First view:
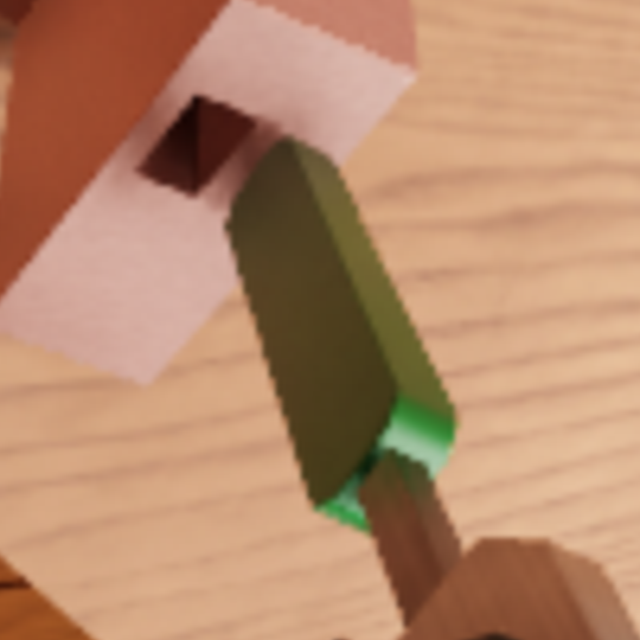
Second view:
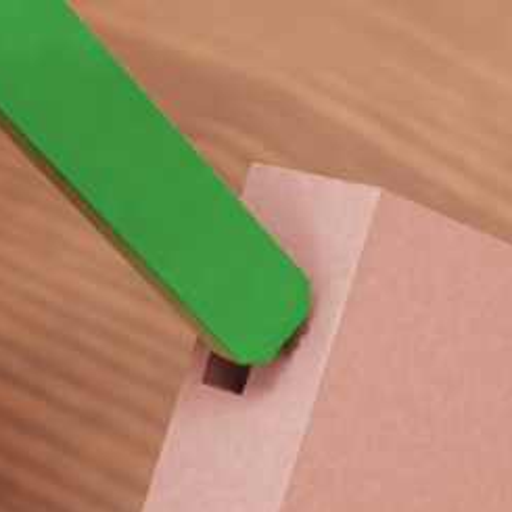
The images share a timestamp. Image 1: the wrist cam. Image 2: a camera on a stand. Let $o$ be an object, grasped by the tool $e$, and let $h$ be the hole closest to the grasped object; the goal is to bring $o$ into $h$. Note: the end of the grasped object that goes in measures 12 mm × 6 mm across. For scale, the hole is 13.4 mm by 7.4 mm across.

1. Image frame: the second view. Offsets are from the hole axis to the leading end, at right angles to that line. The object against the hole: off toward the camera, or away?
toward the camera
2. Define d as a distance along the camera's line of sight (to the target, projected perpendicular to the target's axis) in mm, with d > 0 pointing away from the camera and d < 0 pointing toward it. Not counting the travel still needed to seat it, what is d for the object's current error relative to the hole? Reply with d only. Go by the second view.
-8
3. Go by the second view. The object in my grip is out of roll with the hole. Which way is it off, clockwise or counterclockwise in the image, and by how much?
Clockwise, by 5°.
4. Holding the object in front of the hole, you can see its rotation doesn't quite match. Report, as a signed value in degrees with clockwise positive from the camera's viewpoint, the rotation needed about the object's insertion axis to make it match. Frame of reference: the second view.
-5 degrees
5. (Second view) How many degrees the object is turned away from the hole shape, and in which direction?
5° clockwise
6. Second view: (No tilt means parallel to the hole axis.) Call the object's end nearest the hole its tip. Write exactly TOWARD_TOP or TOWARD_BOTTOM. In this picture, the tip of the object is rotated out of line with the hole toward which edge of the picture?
TOWARD_BOTTOM
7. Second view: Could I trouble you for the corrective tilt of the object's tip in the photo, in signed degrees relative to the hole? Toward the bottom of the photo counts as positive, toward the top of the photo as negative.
-24°
